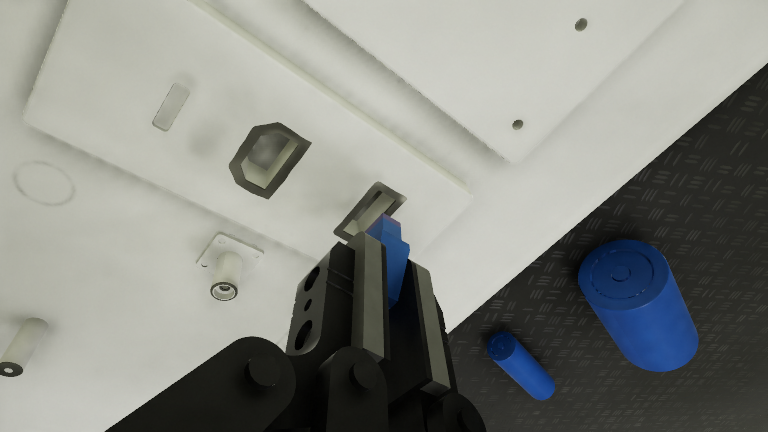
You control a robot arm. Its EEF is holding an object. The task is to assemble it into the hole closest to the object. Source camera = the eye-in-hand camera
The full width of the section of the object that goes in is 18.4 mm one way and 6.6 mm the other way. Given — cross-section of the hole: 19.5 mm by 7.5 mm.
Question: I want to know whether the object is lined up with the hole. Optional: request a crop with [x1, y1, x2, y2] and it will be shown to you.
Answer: [310, 140, 440, 270]
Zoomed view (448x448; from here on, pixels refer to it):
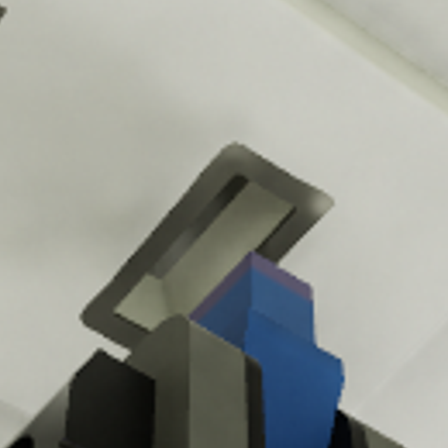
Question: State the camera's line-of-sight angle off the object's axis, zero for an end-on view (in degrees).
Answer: 41.3 deg
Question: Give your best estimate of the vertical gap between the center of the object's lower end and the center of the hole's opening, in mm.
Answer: 13.2 mm
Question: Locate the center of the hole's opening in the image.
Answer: [203, 262]
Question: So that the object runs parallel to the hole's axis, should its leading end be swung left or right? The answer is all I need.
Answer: left
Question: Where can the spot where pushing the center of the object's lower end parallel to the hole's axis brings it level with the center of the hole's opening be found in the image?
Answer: [198, 245]
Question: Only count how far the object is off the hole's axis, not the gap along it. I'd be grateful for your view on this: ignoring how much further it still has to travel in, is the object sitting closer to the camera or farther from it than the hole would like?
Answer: closer
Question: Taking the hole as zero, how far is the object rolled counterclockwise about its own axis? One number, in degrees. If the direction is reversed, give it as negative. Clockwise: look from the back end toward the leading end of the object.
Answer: +2.2
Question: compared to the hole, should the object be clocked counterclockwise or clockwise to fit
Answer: clockwise
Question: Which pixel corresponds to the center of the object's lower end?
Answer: [217, 334]
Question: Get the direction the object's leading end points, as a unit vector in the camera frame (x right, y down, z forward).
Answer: [-0.01, -0.62, 0.78]
